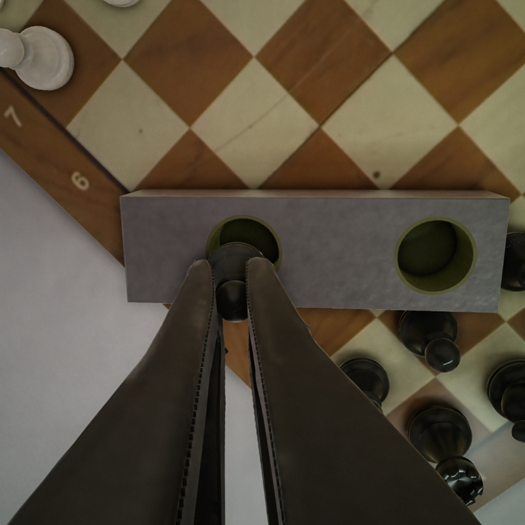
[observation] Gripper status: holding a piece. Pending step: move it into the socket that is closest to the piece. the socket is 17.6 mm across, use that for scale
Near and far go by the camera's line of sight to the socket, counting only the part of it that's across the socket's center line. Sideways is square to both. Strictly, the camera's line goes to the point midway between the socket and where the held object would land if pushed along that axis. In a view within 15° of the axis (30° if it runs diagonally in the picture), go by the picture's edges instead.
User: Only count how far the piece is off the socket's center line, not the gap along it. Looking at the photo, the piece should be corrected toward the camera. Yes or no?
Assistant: Yes

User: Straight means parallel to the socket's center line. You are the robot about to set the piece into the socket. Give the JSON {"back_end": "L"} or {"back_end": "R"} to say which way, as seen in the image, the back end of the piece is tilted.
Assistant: {"back_end": "R"}
